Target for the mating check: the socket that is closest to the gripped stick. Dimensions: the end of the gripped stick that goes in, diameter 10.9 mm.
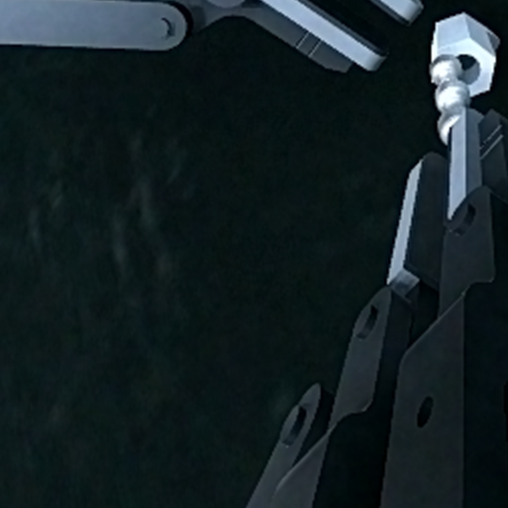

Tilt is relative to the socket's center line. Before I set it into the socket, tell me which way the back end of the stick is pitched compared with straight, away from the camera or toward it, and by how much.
Away from the camera by 9°
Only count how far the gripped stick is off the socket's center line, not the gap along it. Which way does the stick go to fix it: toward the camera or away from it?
Away from the camera, 2.7 mm.
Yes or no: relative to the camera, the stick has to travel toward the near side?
No
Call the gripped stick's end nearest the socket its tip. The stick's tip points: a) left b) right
a
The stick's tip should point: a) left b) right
b
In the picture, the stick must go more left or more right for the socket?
More right
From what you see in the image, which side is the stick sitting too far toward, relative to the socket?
The left
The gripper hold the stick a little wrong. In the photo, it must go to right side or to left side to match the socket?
Right side
